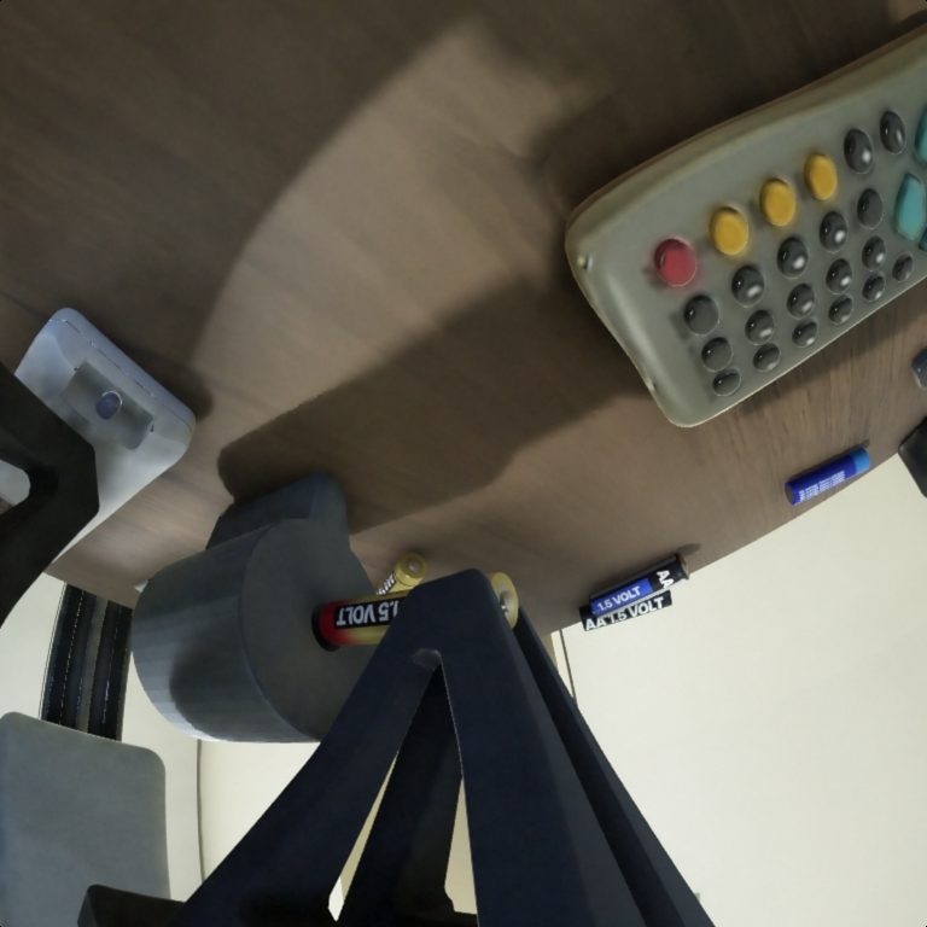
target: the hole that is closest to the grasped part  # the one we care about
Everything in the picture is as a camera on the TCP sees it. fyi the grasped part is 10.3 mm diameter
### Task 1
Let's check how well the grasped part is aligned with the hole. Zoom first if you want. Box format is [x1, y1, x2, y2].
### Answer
[290, 560, 440, 710]
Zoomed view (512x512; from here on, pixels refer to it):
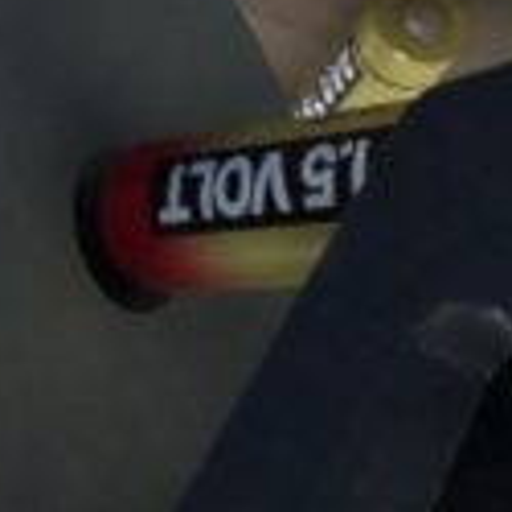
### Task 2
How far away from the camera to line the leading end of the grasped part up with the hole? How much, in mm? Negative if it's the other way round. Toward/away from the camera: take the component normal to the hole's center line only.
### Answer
-1.9
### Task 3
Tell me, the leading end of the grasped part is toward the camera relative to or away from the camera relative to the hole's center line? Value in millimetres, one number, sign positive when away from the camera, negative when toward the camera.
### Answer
+1.9
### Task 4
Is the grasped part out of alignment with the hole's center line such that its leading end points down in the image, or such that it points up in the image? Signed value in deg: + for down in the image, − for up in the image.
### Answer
-4.9
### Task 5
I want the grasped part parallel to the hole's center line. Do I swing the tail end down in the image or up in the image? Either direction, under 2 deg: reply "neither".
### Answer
up
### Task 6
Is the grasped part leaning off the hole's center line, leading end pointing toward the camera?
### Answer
no
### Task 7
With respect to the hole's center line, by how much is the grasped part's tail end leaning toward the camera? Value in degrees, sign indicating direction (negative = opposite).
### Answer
+13.3
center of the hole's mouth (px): (129, 228)
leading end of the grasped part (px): (156, 216)
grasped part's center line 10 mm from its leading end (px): (260, 206)
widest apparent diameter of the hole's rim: 174 px
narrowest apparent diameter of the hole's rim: 104 px
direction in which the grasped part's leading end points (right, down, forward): [-0.83, 0.29, 0.48]
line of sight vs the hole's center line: 52.7 deg
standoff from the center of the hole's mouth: 1.0 mm
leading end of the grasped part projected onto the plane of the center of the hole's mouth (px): (144, 218)
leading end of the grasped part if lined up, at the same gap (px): (141, 226)
